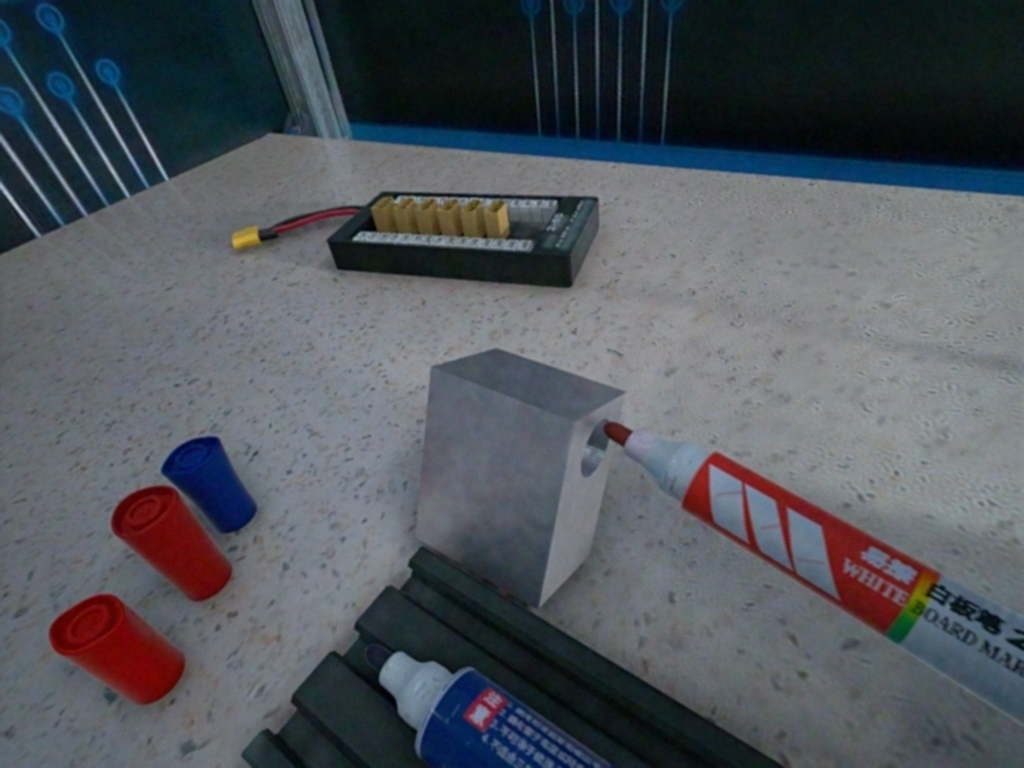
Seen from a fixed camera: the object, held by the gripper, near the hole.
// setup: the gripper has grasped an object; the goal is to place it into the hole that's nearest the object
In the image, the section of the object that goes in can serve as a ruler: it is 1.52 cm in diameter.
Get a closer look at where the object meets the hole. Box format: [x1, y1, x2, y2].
[500, 190, 840, 530]
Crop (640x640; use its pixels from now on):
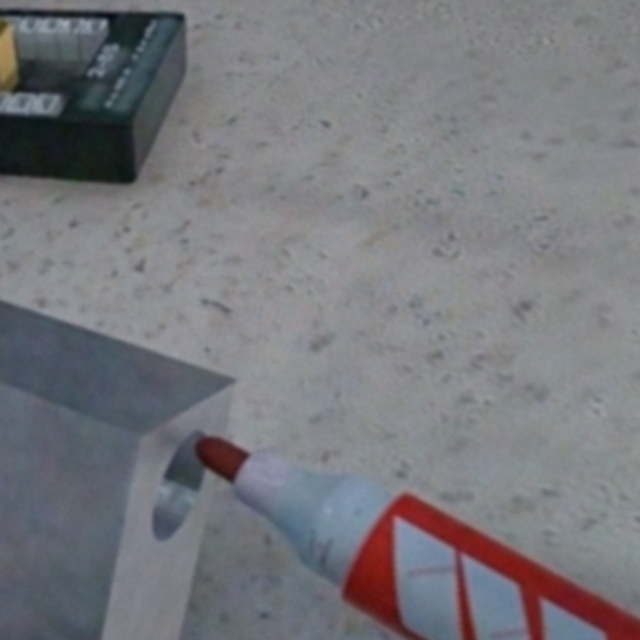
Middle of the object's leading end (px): (196, 442)
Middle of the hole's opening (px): (181, 486)
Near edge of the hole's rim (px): (161, 479)
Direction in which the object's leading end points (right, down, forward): [-0.72, -0.43, 0.55]
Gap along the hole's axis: 1.4 mm
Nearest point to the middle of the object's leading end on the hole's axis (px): (190, 489)
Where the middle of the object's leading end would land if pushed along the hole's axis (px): (186, 439)
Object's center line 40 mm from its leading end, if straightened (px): (513, 561)
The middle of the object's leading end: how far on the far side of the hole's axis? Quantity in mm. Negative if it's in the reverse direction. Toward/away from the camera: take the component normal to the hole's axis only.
-4.6
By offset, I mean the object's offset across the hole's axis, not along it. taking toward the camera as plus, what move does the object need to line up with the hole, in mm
-4.6 mm
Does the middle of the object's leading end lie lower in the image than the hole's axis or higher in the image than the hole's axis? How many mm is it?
Higher, 6.2 mm
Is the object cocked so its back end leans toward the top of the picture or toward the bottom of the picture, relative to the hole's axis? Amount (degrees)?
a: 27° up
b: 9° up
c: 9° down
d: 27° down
c
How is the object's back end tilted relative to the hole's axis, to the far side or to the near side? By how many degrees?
Near side, 4°
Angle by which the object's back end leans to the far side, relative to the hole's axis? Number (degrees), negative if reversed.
-4
